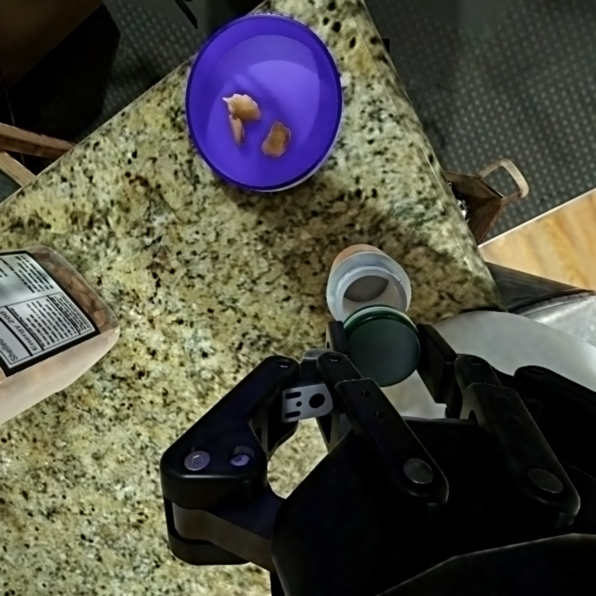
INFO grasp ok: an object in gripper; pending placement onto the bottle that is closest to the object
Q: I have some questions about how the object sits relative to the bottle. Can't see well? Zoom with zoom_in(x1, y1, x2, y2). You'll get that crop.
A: zoom_in(290, 250, 490, 450)
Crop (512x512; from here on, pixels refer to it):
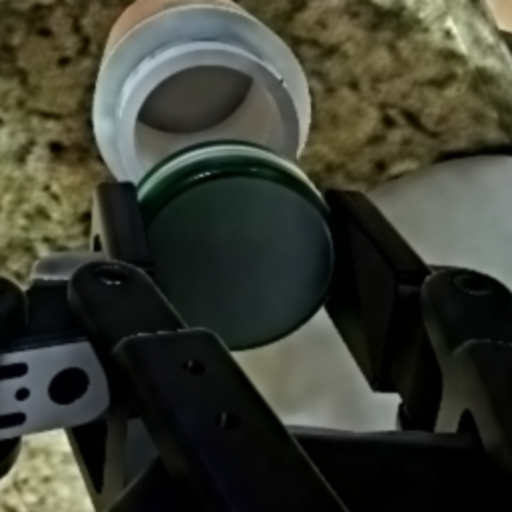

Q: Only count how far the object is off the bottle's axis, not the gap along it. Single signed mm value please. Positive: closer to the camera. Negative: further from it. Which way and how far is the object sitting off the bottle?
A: -15.8

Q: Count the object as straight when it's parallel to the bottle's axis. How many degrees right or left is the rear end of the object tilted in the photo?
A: 3° right.

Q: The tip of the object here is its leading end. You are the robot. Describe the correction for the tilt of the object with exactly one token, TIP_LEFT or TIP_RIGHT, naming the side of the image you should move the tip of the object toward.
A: TIP_RIGHT

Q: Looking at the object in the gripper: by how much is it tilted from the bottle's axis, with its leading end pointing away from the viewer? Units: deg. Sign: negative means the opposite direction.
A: -7

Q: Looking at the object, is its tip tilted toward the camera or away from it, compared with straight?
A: toward
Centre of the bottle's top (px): (207, 137)
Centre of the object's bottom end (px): (220, 231)
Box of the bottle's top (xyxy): [117, 48, 300, 221]
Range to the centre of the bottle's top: 18.3 cm
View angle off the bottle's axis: 15°
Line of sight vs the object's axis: 28°
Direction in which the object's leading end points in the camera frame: [0.04, -0.33, 0.94]

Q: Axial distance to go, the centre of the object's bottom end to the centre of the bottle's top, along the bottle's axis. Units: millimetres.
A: Unclear when looking along the axis: about 7 to 26 mm. A side view would settle it.
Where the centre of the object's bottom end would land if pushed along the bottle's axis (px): (214, 209)
